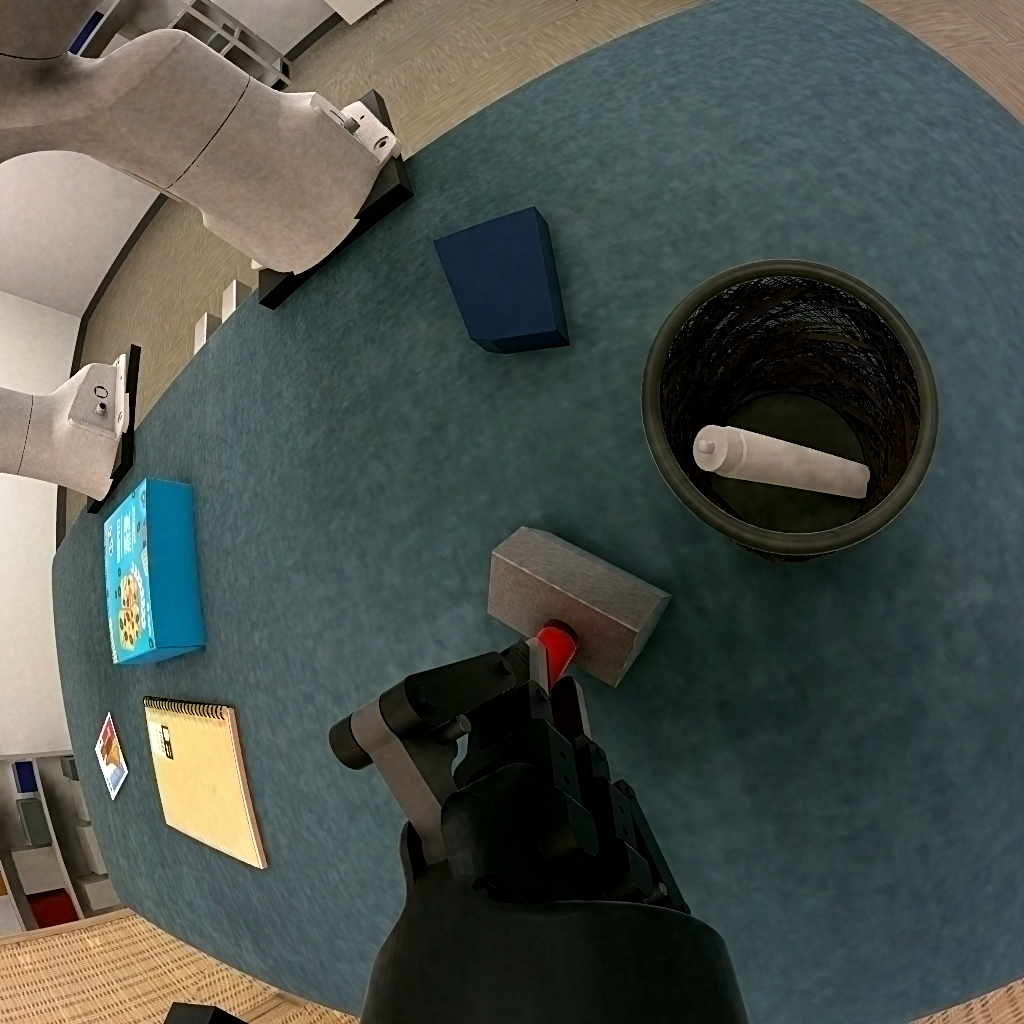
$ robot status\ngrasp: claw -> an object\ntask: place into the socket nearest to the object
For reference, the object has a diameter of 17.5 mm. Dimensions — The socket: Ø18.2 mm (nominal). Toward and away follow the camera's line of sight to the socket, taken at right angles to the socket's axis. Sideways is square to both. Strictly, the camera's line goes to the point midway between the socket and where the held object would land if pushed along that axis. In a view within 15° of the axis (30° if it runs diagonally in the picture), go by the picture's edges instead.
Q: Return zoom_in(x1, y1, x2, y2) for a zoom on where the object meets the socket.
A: zoom_in(500, 590, 600, 690)
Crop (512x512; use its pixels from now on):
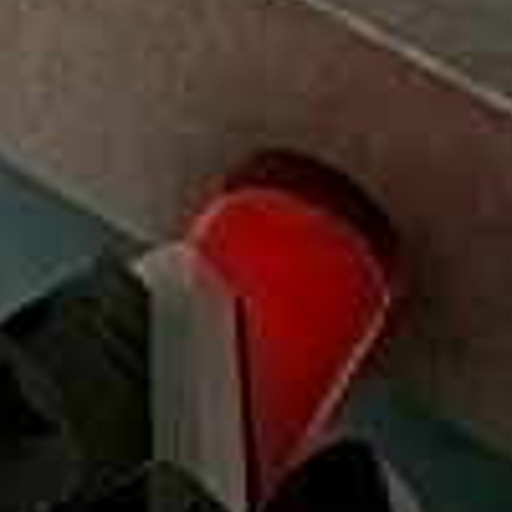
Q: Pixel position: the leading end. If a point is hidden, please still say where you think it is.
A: (298, 260)
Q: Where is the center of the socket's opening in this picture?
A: (313, 233)
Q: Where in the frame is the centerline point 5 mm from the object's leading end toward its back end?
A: (271, 300)
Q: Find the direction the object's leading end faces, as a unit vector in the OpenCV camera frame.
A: [0.49, -0.50, 0.71]
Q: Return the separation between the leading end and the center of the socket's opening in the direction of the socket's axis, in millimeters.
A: 2
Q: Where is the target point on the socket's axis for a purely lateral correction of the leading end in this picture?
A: (301, 247)
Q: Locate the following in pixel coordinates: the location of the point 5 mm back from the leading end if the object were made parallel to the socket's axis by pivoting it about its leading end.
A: (266, 296)
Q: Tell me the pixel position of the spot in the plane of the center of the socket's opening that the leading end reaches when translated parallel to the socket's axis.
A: (310, 246)
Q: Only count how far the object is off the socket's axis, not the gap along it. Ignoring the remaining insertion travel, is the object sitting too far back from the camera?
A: Yes.
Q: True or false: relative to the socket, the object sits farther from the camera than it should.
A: True
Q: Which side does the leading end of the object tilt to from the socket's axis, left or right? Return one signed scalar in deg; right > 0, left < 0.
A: -6
